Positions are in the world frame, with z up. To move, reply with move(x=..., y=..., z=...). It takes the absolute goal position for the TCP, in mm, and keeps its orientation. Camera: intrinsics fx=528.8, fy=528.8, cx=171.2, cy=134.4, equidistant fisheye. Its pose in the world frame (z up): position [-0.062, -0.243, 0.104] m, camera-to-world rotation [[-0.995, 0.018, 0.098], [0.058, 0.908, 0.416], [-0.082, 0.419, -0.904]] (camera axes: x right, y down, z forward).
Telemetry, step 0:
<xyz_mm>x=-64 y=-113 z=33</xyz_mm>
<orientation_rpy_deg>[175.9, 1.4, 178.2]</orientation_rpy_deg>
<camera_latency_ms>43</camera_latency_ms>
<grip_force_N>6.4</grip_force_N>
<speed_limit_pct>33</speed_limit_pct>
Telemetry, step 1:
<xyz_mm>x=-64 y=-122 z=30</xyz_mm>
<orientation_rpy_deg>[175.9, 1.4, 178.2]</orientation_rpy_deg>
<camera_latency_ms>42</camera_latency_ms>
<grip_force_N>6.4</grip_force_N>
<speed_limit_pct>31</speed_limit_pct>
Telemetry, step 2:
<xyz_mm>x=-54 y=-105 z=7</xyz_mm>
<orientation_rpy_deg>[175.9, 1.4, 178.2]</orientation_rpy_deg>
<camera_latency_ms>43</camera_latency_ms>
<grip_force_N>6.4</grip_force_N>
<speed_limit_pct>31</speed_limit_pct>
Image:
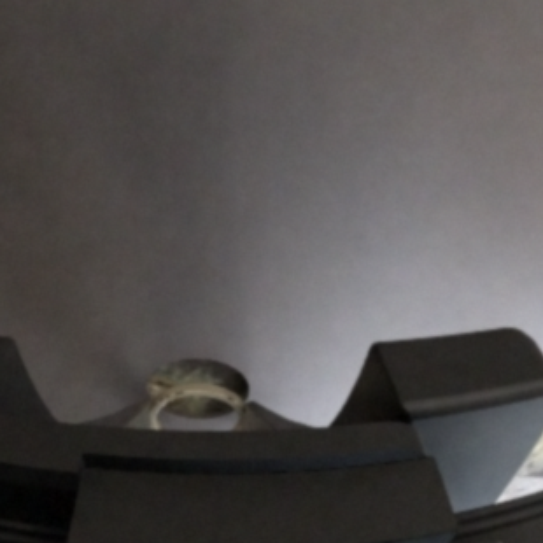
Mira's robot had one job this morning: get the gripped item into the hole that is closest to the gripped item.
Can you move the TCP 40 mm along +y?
move(x=-54, y=-65, z=7)
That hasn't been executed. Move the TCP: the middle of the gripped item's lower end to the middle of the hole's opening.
move(x=-54, y=-114, z=4)
